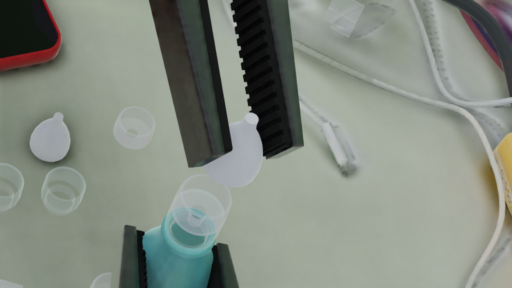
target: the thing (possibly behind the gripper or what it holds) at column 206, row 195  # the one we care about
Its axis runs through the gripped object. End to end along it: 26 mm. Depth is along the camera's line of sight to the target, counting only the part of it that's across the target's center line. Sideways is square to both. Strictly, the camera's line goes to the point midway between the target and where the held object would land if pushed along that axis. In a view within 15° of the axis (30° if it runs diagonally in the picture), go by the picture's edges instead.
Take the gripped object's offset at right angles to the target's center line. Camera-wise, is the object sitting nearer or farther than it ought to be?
nearer
